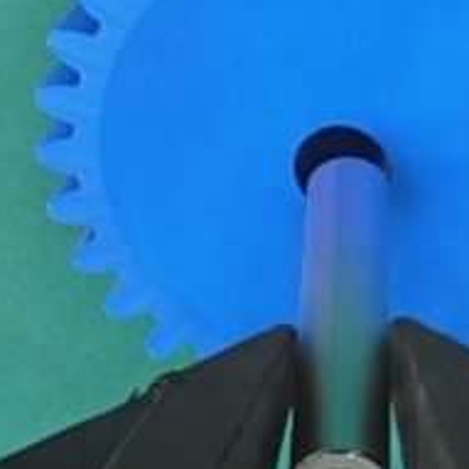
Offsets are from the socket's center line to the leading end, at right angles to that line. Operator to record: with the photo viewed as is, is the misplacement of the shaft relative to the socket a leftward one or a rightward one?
Rightward
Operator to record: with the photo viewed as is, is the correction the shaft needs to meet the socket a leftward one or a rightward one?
Leftward
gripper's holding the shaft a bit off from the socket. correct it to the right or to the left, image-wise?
to the left
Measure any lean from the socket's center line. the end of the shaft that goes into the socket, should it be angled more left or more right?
right
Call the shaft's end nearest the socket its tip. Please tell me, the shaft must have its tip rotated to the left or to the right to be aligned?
To the right.
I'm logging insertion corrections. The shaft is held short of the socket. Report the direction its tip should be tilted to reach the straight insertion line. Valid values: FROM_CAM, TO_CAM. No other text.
FROM_CAM
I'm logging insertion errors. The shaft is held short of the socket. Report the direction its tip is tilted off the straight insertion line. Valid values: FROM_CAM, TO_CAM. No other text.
TO_CAM
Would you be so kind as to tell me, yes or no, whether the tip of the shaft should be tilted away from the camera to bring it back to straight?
Yes
